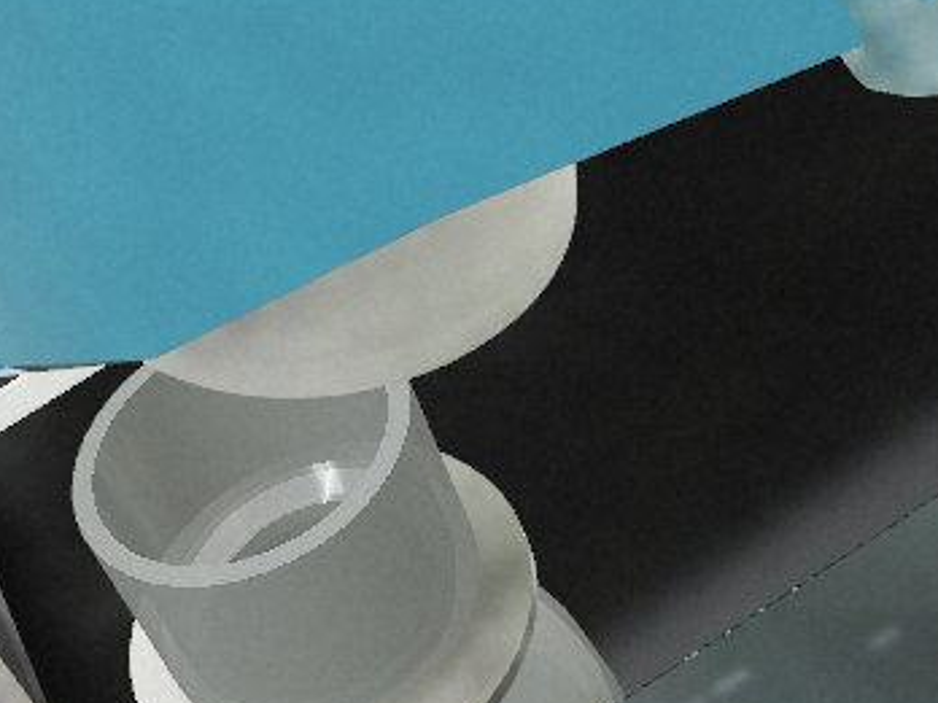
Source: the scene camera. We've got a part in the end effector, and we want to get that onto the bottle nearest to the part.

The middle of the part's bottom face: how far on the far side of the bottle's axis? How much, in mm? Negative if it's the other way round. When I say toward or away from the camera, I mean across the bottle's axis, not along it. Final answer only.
-12.0

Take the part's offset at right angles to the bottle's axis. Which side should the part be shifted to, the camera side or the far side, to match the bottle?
The far side, 12.0 mm.

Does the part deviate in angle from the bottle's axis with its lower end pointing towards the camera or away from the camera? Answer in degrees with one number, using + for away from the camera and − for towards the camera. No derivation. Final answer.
8

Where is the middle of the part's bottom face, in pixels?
(315, 202)

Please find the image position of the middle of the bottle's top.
(236, 437)

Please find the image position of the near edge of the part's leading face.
(407, 379)

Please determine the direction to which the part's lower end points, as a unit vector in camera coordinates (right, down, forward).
[0.16, 0.76, 0.63]

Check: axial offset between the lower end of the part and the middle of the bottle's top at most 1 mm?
no

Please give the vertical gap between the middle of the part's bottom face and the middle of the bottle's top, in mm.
30.2

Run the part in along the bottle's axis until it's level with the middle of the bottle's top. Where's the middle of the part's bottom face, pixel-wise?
(422, 446)
